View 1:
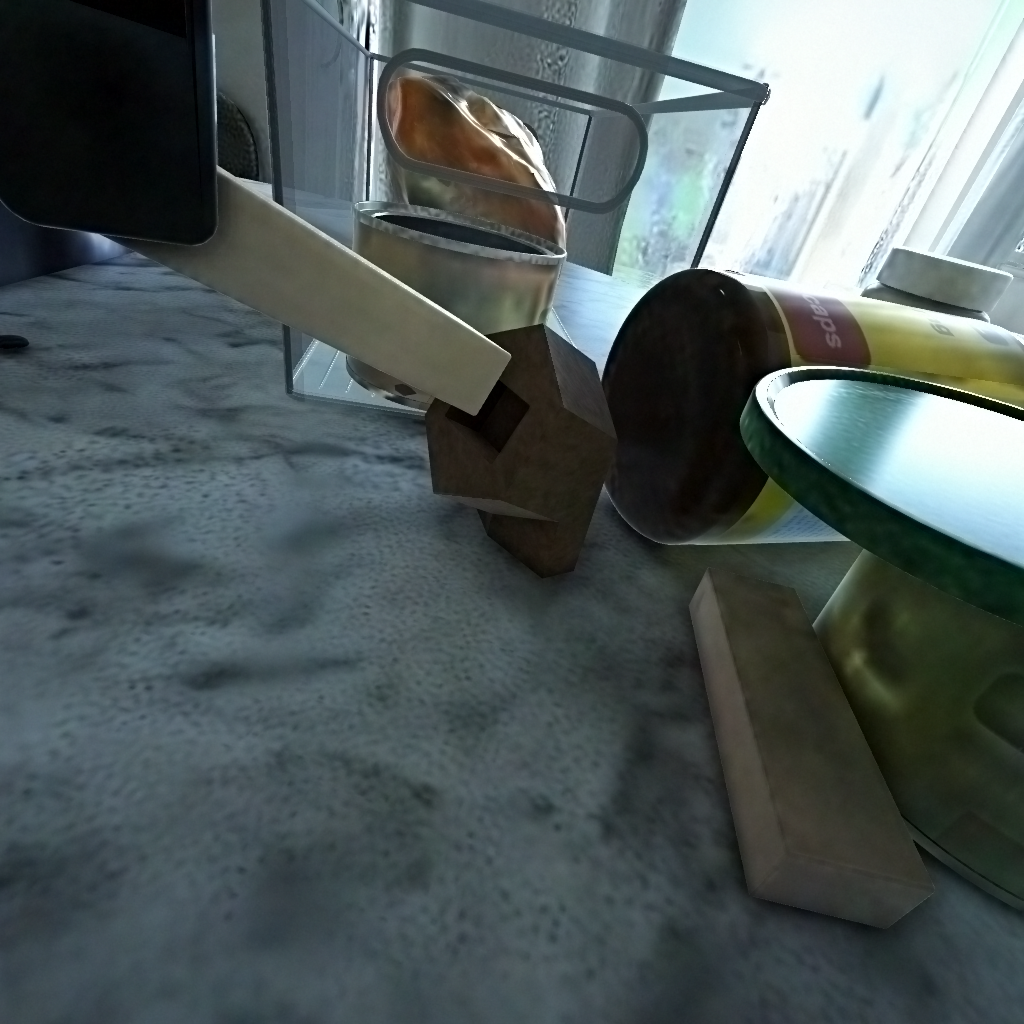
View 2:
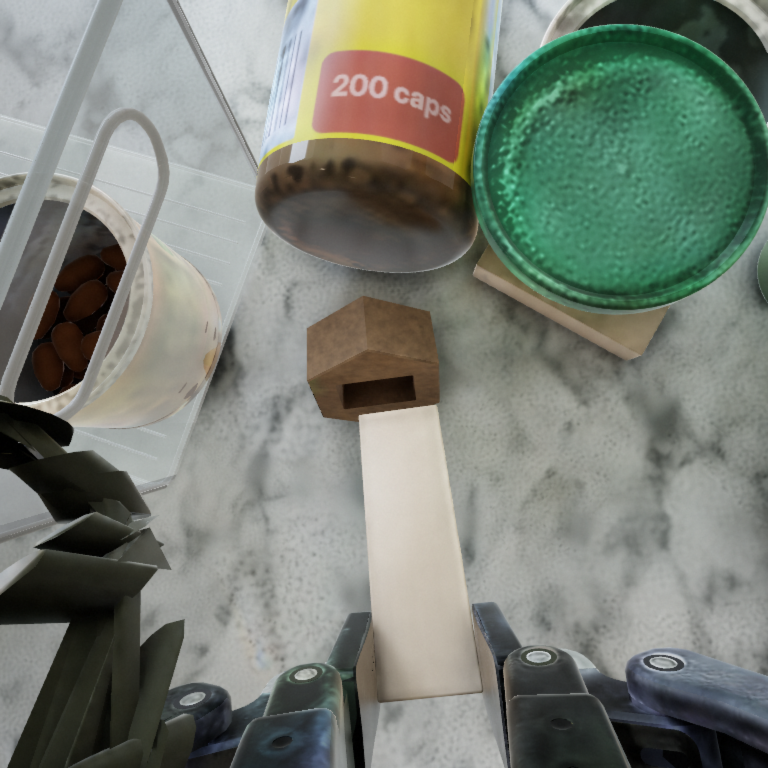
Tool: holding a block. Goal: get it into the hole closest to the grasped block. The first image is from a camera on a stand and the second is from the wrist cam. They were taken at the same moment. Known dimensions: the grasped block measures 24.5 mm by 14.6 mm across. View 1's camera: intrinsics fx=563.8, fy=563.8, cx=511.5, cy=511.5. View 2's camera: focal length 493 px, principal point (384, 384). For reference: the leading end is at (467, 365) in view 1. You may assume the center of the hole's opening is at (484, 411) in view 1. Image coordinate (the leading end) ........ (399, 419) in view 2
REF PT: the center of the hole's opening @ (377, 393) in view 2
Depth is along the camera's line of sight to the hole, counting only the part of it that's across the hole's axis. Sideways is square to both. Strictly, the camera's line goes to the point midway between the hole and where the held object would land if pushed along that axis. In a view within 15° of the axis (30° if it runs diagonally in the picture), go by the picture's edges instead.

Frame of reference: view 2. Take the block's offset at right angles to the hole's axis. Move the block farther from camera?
Yes
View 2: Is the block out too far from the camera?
No
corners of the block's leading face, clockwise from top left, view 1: (459, 318), (513, 356), (476, 417), (428, 373)
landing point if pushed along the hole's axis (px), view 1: (516, 394)
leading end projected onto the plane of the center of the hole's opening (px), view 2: (394, 377)
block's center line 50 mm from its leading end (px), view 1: (236, 235)
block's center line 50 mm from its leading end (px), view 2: (418, 585)
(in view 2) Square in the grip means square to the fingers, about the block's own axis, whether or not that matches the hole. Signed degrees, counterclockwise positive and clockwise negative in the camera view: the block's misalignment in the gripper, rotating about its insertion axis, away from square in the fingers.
2°
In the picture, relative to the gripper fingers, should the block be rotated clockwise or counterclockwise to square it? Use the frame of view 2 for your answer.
It should be rotated clockwise.
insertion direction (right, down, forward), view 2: [-0.09, -0.84, 0.54]
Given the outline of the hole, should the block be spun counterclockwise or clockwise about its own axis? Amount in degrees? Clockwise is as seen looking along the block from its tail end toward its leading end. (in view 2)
clockwise, 1 degree
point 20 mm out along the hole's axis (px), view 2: (382, 444)
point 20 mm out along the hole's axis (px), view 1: (422, 379)
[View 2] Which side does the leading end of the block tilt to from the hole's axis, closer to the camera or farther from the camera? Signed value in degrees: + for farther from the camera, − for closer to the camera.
-1
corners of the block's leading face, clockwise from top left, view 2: (358, 414), (436, 403), (438, 424), (365, 434)
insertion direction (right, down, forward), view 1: [0.67, 0.24, 0.70]
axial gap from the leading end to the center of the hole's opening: 16 mm
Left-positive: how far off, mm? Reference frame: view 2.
-7 mm
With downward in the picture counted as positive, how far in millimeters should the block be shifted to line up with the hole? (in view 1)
+7 mm
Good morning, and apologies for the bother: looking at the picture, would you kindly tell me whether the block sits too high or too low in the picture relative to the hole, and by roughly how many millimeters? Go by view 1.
Too high, by 7 mm
